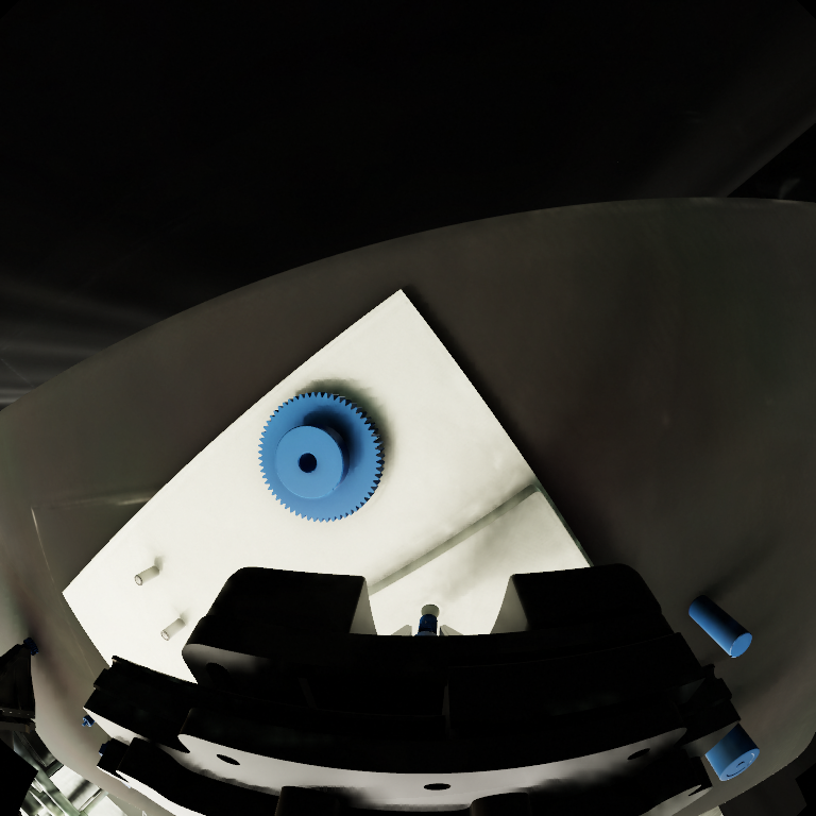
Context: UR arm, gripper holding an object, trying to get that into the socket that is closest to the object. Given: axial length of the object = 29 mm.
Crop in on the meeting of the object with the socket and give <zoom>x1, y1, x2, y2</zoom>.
<zoom>370, 570, 480, 680</zoom>
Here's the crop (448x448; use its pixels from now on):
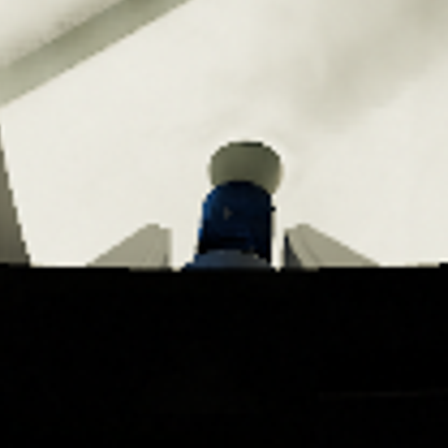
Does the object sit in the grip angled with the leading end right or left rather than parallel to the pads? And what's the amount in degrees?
right, 4°
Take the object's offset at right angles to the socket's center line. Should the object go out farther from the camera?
Yes
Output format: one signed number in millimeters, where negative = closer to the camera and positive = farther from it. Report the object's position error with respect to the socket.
-2
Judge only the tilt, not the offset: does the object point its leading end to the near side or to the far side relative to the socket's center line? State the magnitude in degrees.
far side, 5°
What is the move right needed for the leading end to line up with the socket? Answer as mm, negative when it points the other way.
0
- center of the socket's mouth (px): (246, 171)
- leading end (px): (238, 208)
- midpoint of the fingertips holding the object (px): (220, 256)
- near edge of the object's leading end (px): (242, 178)
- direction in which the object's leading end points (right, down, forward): [0.10, 0.05, 0.99]
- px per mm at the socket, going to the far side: 6.9
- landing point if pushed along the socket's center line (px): (245, 155)
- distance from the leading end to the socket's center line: 2 mm
